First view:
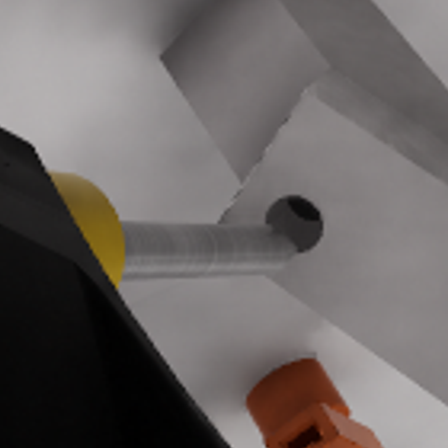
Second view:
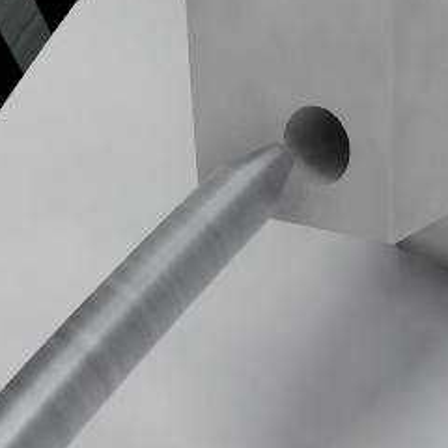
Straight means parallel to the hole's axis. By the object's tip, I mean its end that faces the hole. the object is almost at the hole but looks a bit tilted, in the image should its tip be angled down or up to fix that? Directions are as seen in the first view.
its tip should be angled up.

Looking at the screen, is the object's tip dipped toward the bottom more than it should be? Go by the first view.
Yes

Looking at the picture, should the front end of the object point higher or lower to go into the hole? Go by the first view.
higher

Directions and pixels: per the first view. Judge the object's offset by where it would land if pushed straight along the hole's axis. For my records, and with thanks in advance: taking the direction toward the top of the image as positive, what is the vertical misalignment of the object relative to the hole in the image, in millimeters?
-1.9 mm

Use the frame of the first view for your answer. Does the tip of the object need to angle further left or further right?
Further left
